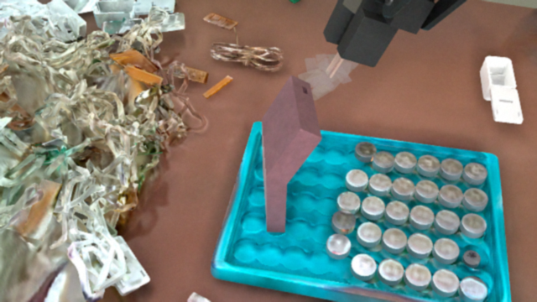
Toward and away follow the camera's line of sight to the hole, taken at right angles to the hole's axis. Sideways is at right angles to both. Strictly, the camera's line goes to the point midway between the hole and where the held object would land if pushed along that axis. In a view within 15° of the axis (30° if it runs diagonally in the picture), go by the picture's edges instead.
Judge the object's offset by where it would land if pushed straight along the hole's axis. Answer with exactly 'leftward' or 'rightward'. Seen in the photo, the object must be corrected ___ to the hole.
leftward
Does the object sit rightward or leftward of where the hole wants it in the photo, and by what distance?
Rightward, 4.3 mm
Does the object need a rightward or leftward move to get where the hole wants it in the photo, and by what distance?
Leftward, 4.3 mm
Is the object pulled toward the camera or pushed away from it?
pulled
